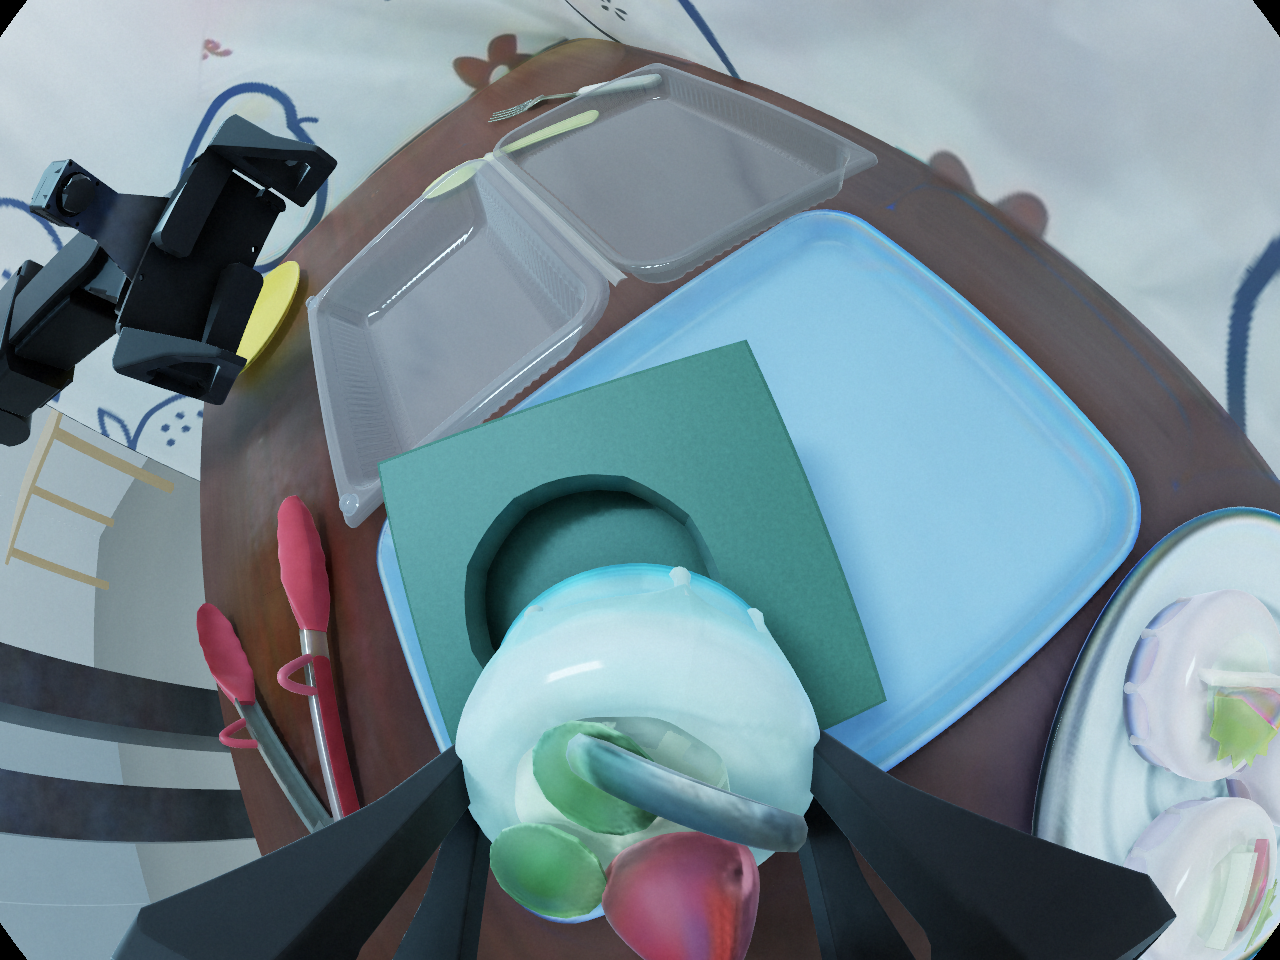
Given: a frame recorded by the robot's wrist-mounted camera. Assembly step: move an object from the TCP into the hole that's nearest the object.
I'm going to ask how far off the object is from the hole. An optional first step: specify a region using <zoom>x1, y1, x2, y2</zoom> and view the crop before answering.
<zoom>200, 200, 960, 960</zoom>
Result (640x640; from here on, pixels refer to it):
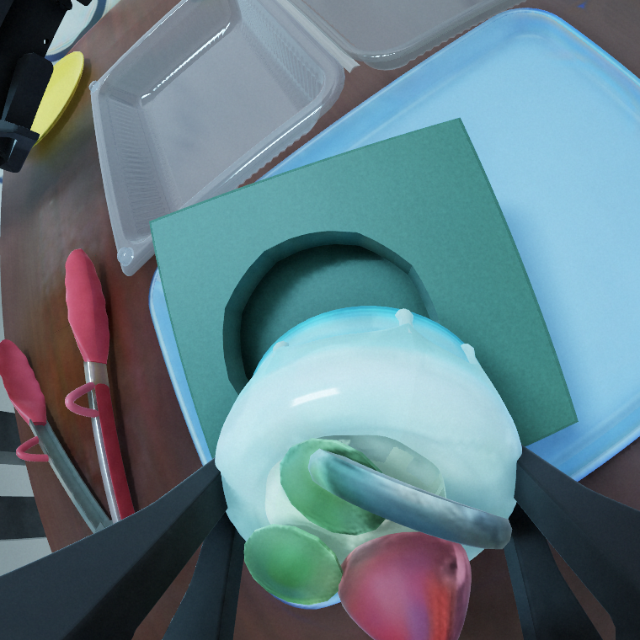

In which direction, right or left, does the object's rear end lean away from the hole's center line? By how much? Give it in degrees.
1° right

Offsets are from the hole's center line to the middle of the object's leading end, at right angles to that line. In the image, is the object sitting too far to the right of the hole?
Yes

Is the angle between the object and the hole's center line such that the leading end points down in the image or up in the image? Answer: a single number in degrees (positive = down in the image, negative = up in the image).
-23

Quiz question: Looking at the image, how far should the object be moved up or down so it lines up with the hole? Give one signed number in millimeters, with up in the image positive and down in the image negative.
+22.6 mm

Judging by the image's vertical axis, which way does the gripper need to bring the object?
Up
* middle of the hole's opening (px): (328, 338)
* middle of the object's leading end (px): (369, 420)
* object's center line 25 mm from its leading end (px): (369, 479)
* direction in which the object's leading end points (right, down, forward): [0.00, -0.17, 0.99]
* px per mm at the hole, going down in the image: 3.2

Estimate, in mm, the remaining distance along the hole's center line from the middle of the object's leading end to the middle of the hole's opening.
Unclear when looking along the axis: about 13 to 28 mm. A look from the side would help.
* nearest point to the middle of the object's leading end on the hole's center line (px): (321, 337)
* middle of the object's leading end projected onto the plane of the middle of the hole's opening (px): (369, 411)
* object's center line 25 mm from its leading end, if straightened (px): (367, 439)
